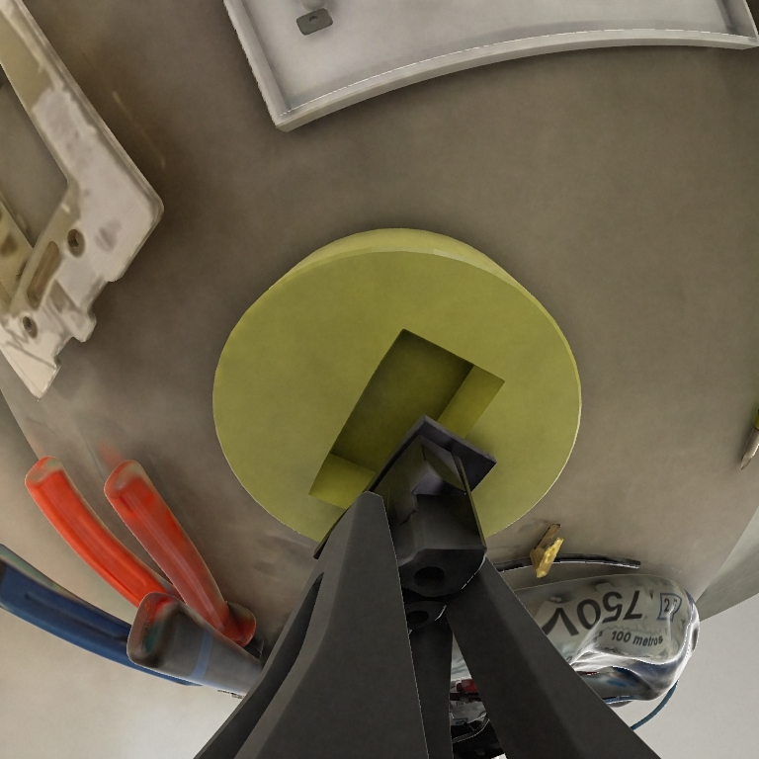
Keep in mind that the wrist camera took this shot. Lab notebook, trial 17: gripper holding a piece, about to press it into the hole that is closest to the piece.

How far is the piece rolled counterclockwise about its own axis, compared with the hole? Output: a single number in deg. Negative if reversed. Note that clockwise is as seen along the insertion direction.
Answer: -7
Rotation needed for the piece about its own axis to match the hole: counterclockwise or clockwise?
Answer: counterclockwise
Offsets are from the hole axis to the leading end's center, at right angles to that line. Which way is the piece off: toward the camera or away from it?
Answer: Away from the camera, 14 mm.
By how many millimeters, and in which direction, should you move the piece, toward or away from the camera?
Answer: 14 mm toward the camera
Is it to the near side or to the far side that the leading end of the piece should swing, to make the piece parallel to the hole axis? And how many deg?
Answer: 8° to the near side
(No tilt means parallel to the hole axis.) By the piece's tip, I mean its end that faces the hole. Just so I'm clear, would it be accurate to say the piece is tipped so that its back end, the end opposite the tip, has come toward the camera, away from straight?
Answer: Yes
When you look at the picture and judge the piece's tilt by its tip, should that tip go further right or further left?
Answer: The tip should go further right.
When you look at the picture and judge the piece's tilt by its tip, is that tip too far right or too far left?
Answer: The tip is too far left.
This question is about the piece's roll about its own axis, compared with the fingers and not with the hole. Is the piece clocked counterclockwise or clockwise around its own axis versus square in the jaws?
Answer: clockwise
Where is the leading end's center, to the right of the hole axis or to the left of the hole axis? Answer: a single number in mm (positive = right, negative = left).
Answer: 1
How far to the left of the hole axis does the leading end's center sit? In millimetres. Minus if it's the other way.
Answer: -1
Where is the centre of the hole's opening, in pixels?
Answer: [396, 445]
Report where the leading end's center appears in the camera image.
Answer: [399, 508]
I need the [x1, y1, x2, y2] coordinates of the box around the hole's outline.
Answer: [305, 326, 507, 526]
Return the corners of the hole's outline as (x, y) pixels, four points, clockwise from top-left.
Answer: [399, 326], [507, 381], [393, 526], [305, 493]
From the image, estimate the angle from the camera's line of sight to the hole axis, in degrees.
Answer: 38
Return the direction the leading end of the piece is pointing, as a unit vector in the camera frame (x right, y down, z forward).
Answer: [-0.06, -0.35, 0.93]
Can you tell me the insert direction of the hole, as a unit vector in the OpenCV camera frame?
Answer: [0.05, -0.47, 0.88]
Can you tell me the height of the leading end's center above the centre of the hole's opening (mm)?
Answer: 4
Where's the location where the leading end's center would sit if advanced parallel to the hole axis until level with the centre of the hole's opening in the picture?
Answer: [399, 494]
